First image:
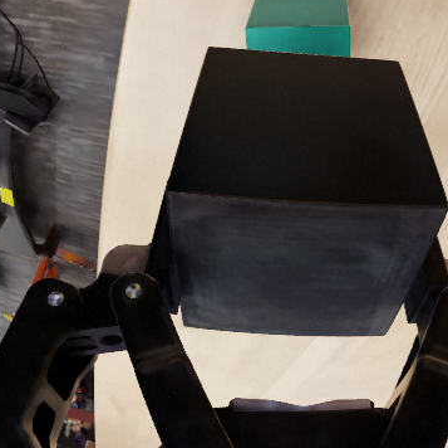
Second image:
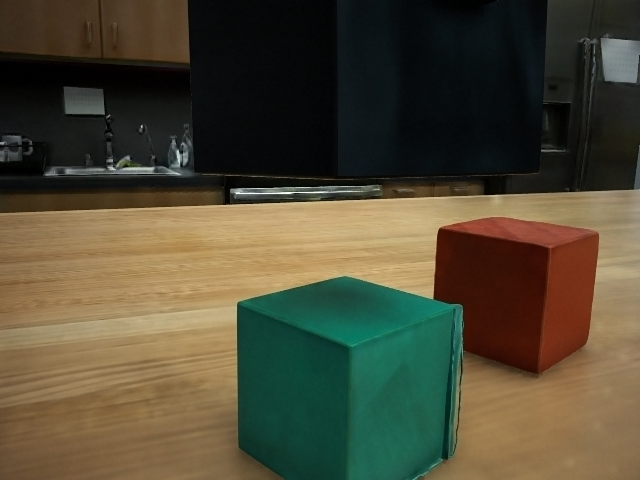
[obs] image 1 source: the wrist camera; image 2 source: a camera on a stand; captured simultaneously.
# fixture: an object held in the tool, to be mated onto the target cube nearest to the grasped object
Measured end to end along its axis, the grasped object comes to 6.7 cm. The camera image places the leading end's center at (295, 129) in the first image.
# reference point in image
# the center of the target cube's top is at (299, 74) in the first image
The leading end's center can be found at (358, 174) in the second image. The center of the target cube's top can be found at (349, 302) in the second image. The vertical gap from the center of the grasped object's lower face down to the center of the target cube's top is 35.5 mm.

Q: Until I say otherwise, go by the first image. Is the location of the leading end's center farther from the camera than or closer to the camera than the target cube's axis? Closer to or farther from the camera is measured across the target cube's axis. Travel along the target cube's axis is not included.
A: farther
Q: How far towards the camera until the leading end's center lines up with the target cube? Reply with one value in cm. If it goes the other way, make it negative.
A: 0.2
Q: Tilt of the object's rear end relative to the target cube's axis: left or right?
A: right
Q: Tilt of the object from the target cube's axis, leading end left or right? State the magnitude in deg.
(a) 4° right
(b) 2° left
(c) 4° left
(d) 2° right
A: c
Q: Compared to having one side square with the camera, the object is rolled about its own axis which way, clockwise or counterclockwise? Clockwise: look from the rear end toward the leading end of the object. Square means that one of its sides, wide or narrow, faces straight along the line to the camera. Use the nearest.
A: clockwise
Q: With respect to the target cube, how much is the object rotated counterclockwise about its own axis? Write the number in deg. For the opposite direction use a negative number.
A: -8
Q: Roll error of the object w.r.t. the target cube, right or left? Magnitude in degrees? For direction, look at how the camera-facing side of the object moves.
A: right, 8°
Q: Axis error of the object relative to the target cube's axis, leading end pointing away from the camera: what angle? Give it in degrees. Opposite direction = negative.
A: -1
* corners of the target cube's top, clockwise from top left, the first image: (243, 27), (351, 25), (350, 116), (253, 117)
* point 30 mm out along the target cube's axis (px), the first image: (295, 115)
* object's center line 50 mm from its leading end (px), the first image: (296, 235)
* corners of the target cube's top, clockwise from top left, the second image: (234, 300), (347, 273), (463, 305), (351, 346)
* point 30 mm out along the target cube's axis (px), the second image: (352, 195)
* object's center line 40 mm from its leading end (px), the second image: (359, 19)
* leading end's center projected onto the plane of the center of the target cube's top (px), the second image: (354, 301)
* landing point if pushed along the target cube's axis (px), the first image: (299, 79)
